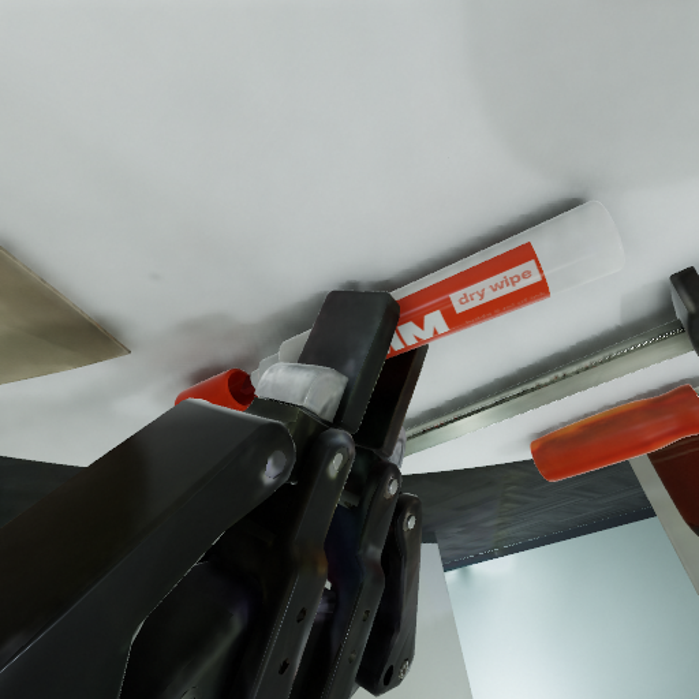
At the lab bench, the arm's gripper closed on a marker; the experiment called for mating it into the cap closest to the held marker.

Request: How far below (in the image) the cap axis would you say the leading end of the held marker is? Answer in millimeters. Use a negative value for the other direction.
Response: 0.4
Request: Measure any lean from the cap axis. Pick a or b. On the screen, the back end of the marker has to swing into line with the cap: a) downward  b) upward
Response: b
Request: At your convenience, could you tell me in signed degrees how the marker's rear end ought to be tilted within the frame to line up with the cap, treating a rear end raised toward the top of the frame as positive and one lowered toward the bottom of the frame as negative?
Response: +5°
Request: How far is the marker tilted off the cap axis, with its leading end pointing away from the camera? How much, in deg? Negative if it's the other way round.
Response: -5
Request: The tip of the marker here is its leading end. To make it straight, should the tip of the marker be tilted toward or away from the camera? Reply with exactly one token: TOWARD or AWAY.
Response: AWAY
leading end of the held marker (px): [243, 389]
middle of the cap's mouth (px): [242, 388]
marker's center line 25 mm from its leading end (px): [306, 362]
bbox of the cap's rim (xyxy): [227, 371, 255, 405]
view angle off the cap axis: 50 deg
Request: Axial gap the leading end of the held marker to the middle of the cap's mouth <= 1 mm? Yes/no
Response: yes
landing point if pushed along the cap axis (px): [242, 389]
